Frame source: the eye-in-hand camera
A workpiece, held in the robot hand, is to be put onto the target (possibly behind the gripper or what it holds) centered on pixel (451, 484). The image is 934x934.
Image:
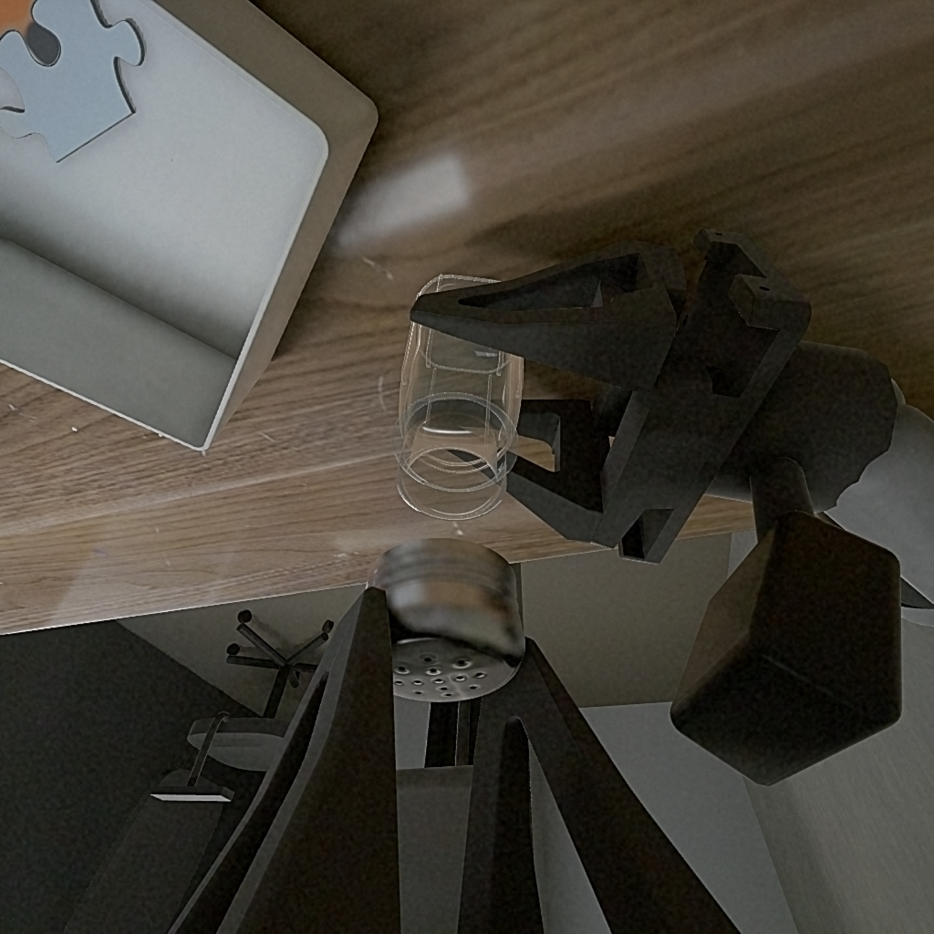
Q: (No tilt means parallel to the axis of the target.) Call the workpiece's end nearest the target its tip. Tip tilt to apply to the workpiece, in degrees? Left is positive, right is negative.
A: -3.3°
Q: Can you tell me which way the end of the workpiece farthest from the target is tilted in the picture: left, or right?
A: Right
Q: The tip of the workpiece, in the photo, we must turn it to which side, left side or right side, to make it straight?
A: right
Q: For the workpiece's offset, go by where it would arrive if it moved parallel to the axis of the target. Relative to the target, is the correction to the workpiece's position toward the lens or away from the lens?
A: Toward the lens
